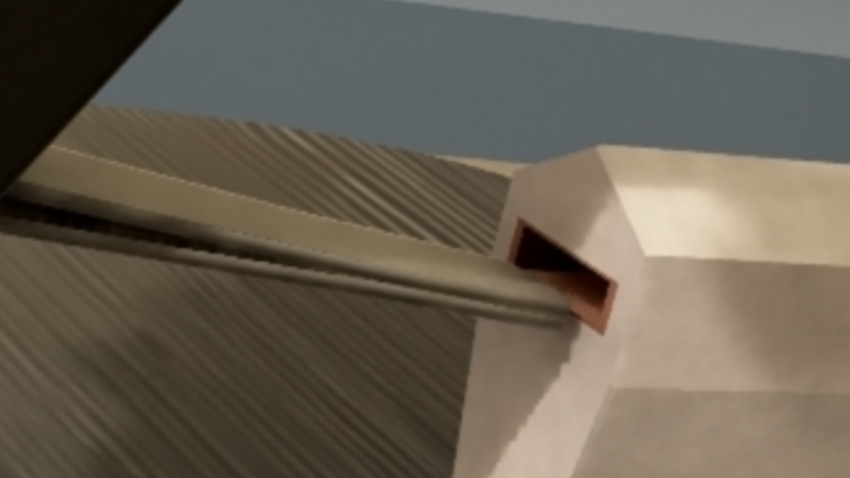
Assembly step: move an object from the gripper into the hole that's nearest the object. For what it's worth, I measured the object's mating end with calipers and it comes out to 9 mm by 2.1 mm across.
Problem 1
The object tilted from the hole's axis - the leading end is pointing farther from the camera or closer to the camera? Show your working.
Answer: If it were straight, the object would be seen about 53° from end-on
It's seen about 46° from end-on
Its back end leans 53 - 46 = 7° closer to the camera, so its leading end points farther from the camera
Answer: farther
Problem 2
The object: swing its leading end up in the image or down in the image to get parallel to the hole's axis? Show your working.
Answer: Leading end at (545, 299)
30 mm back along its center line: (182, 220)
If it were straight, that would be at (137, 281)
The difference has a component of 62.2 px up in the image
At about 17.15 px/mm, that's 62.2 / 17.15 = 3.6 mm
Its back end leans asin(3.6 / 30) = 7° that way, so its leading end points down in the image
Answer: up
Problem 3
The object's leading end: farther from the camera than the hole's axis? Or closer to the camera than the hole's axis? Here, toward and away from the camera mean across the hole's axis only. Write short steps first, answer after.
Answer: Leading end at (545, 299), hole at (560, 275)
Gap along the axis ≈ 0.6 mm
Pushed straight in, it lands at (553, 299)
Its miss has a component of 6.0 px farther from the camera
Scale that way ≈ 9.3 px/mm
Offset = 6.0 / 9.3 = 0.6 mm
Answer: farther
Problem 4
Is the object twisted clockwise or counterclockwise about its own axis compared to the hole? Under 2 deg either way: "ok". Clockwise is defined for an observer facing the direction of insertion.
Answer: ok
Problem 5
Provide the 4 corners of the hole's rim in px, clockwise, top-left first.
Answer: (524, 224), (610, 282), (597, 328), (512, 269)
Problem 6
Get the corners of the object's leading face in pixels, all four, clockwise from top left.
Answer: (514, 262), (588, 309), (576, 336), (503, 288)
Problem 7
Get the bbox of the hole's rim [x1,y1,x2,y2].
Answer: [512, 224, 610, 328]
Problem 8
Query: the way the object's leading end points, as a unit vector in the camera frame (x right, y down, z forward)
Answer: [0.71, 0.12, 0.69]
